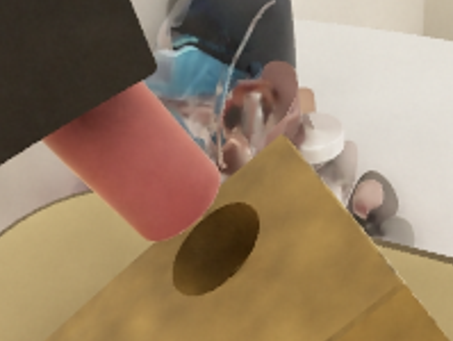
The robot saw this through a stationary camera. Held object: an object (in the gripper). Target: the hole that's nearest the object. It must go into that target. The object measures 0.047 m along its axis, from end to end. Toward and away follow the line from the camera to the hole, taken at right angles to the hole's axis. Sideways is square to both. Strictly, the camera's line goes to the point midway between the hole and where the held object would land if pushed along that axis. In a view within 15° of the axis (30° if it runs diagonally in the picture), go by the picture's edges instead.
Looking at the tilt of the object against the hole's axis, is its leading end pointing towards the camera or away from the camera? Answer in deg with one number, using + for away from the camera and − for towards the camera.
+1

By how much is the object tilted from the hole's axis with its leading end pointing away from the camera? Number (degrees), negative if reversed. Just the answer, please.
+1

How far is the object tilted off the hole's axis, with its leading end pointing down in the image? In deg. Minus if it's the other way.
+4

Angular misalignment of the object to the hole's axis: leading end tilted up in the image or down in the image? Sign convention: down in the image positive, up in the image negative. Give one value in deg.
+4

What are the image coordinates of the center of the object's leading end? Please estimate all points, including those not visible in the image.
(183, 206)

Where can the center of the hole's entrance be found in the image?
(214, 247)

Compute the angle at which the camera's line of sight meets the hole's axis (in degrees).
56

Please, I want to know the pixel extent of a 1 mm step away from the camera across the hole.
3.5

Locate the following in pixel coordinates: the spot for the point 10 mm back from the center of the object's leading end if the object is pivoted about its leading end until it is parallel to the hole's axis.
(138, 165)

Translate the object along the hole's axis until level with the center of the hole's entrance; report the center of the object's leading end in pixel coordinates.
(221, 240)
